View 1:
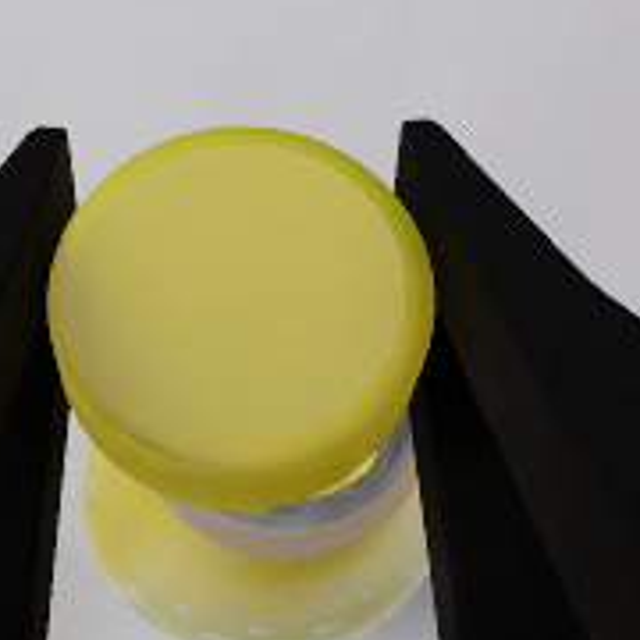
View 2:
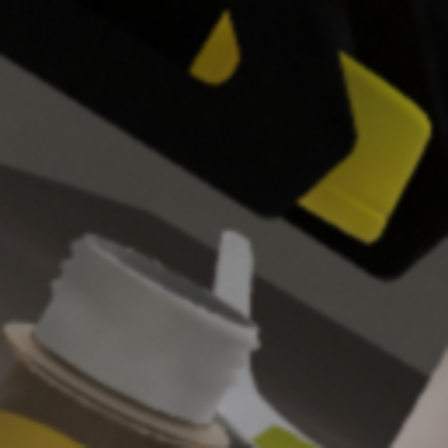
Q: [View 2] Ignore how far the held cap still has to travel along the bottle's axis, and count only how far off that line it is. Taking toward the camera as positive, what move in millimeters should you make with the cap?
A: 3 mm

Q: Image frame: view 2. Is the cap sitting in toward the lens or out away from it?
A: out

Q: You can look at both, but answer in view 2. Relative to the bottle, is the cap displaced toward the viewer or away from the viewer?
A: Away from the viewer

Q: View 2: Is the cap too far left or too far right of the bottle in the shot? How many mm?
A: Right, 5 mm
